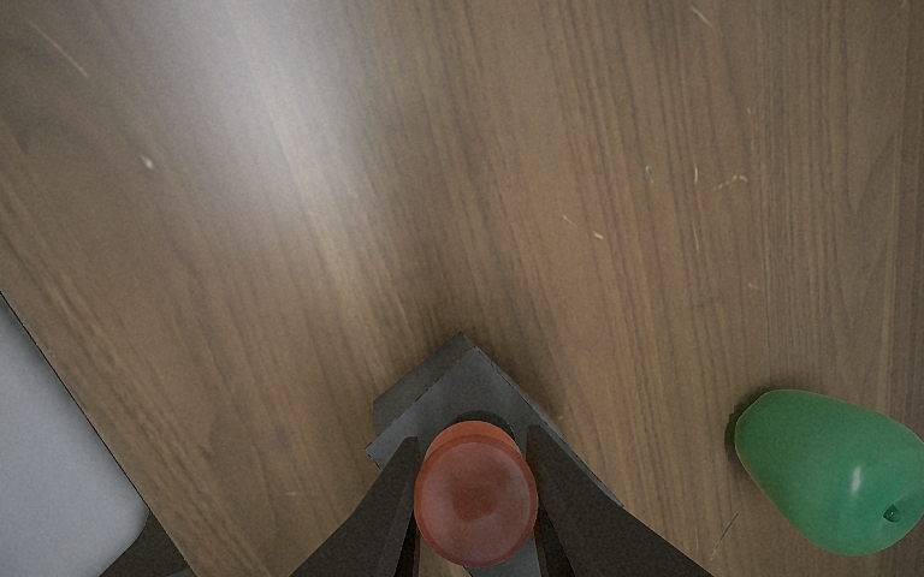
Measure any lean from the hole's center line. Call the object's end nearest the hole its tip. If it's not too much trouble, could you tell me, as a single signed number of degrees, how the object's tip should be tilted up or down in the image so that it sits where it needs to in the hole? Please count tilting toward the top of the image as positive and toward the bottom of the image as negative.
-2°

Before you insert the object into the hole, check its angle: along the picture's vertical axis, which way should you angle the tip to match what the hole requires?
Down

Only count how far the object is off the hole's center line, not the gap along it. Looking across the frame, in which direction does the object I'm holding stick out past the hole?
To the left.

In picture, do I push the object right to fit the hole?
Yes

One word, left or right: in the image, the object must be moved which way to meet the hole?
right
